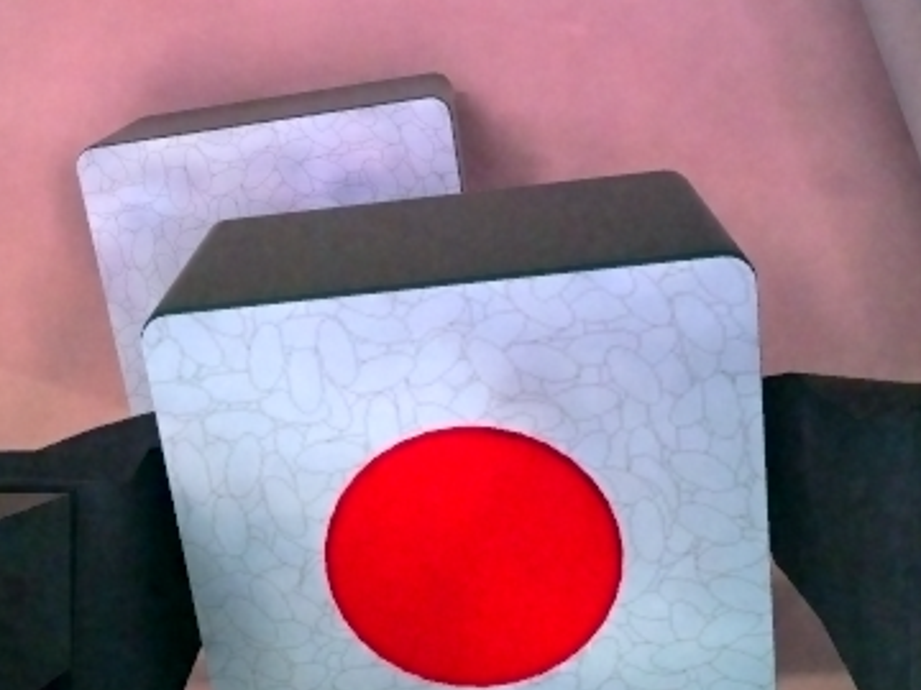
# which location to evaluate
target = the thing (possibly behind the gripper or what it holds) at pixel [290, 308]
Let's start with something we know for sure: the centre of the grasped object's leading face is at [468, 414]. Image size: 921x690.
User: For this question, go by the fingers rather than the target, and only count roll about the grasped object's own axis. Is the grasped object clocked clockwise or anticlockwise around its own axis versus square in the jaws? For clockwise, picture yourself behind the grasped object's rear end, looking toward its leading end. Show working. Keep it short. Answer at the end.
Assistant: Across its leading end, its midline runs from [243, 436] to [702, 392]
Square in the fingers, that would run from [242, 428] to [703, 401]
So it's rolled about 2° anticlockwise
=> anticlockwise
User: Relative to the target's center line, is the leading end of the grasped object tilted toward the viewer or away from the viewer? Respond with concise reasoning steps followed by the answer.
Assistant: Leading end at [468, 414]
20 mm back along its center line: [472, 551]
If it were straight, that would be at [471, 537]
The difference has a component of 13.6 px away from the viewer
At about 14.33 px/mm, that's 13.6 / 14.33 = 0.9 mm
Its rear end leans asin(0.9 / 20) = 3° that way, so its leading end points toward the viewer
=> toward
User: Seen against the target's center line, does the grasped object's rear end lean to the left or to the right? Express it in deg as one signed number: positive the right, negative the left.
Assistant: 1
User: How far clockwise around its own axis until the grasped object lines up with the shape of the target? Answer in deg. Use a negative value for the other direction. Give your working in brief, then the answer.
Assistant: Across its leading end, its midline runs from [243, 436] to [702, 392]
Matched to the target, that would run from [244, 442] to [702, 386]
So it's rolled about 2° clockwise
=> -2
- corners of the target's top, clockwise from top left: [67, 149], [450, 91], [503, 460], [146, 502]
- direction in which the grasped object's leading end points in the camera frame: [0.06, -0.29, 0.96]
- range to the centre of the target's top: 11.7 cm
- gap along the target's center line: 21.9 mm
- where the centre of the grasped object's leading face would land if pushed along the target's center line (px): [466, 327]
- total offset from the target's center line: 17.4 mm
